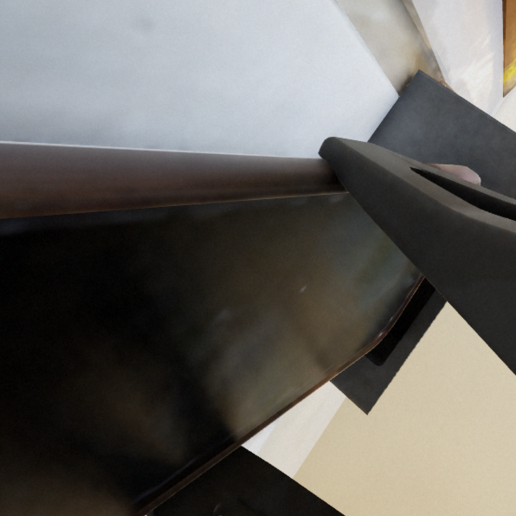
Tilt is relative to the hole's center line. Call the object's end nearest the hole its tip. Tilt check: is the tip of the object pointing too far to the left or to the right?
right
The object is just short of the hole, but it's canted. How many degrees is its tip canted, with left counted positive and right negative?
-13°
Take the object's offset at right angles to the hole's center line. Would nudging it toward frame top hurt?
Yes
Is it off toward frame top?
Yes
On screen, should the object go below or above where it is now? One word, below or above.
below
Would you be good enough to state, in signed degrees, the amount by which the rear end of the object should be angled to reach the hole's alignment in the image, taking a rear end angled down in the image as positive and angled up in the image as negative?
-6°
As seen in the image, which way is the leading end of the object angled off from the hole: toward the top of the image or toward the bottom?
top
